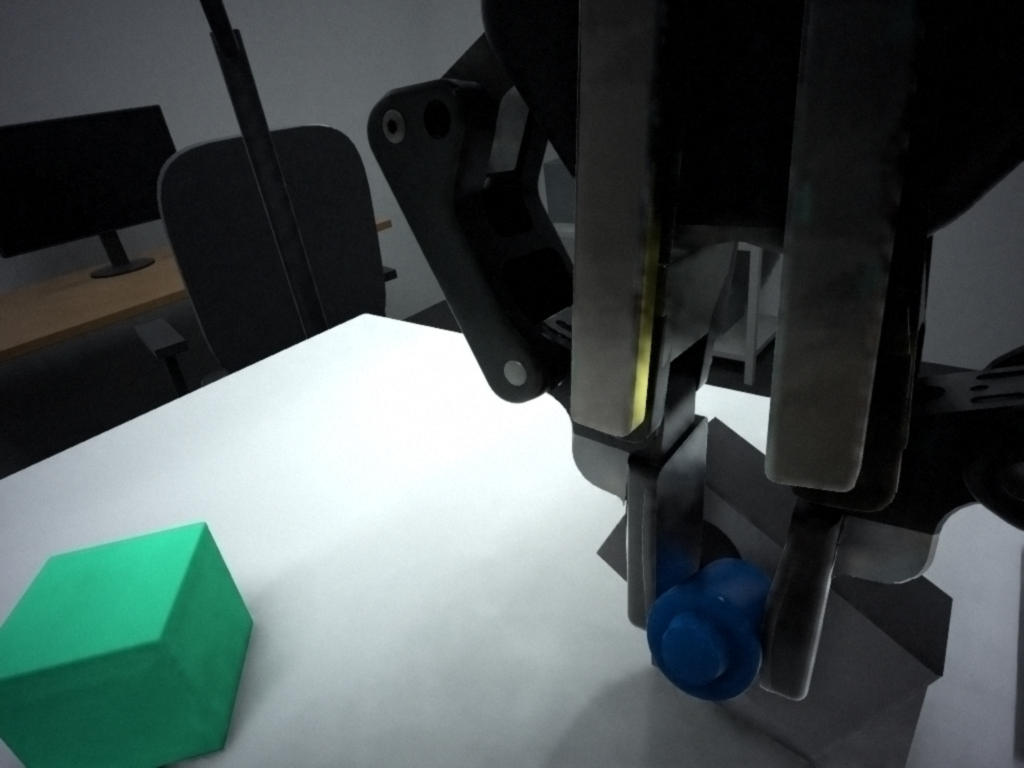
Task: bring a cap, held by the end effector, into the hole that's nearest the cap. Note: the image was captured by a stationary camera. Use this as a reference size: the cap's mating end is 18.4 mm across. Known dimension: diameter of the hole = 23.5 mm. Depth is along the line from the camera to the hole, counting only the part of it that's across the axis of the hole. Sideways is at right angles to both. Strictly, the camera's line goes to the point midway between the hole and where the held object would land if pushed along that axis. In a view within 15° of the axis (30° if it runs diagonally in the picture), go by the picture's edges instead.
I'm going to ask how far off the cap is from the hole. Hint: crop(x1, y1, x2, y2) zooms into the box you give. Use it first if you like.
crop(590, 358, 1000, 768)
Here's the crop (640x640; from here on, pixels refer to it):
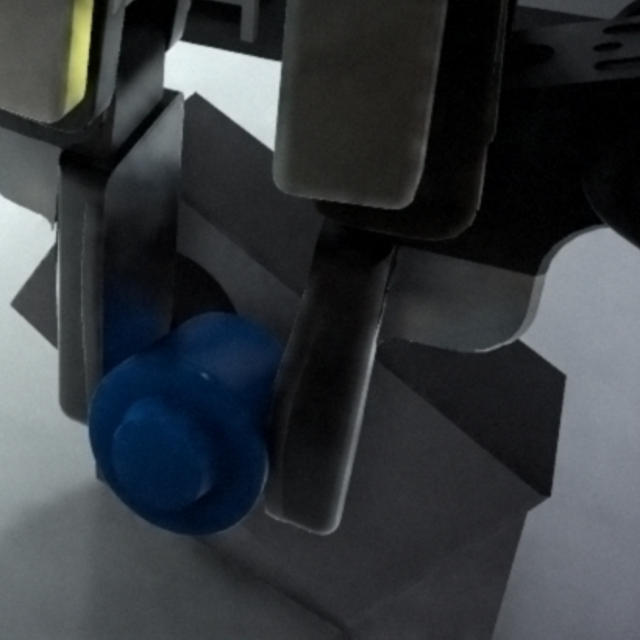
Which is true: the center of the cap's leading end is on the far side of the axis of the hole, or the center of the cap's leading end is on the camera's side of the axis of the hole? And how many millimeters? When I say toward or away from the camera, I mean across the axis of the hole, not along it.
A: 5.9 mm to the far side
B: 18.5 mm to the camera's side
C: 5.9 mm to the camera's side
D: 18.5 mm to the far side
C
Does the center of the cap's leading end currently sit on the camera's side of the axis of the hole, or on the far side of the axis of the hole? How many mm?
camera's side, 5.9 mm
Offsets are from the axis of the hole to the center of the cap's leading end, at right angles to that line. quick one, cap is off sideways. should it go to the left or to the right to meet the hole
to the left
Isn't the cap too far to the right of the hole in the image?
Yes
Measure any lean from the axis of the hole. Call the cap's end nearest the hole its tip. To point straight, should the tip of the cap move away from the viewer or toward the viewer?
toward
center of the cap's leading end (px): (229, 376)
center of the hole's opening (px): (158, 320)
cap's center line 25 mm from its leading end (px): (166, 450)
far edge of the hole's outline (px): (122, 371)
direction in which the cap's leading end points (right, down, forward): [0.57, -0.02, 0.82]
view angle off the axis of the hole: 37°
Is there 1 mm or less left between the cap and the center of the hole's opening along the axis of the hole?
no
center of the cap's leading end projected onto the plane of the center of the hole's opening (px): (248, 346)
